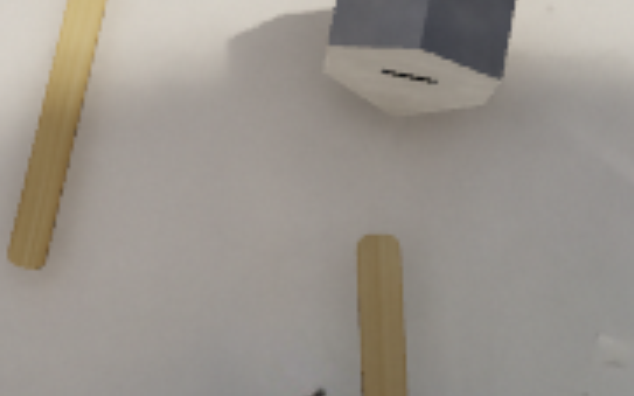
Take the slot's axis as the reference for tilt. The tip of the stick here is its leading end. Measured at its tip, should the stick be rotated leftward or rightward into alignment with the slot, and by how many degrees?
Rightward, 13°

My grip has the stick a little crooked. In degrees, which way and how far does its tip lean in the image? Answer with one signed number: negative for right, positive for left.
13°

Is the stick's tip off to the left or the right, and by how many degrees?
The left, 13°
